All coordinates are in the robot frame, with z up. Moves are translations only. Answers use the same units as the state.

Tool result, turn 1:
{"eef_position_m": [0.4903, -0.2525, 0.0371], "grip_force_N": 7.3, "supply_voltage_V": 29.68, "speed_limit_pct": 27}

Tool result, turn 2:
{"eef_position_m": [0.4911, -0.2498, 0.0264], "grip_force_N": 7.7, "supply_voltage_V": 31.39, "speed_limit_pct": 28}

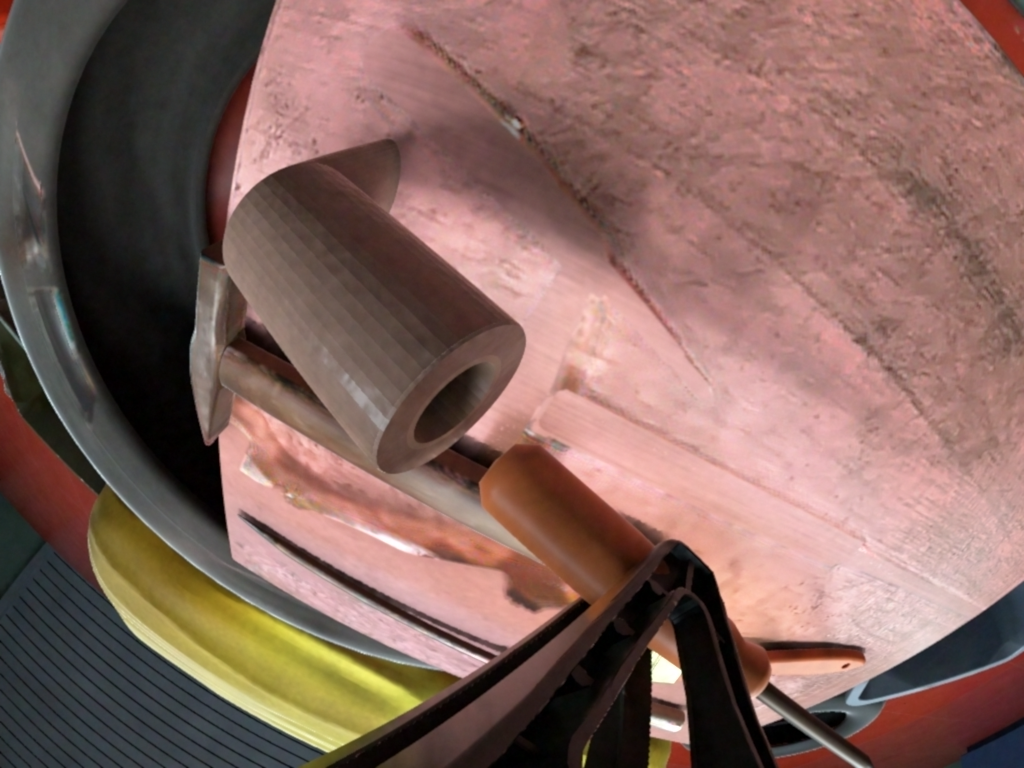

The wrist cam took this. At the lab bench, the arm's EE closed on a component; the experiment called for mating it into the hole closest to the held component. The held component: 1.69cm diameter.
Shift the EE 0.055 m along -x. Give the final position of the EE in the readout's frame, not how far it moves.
[0.4361, -0.2498, 0.0264]
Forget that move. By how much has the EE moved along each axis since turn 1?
[0.0008, 0.0027, -0.0107]
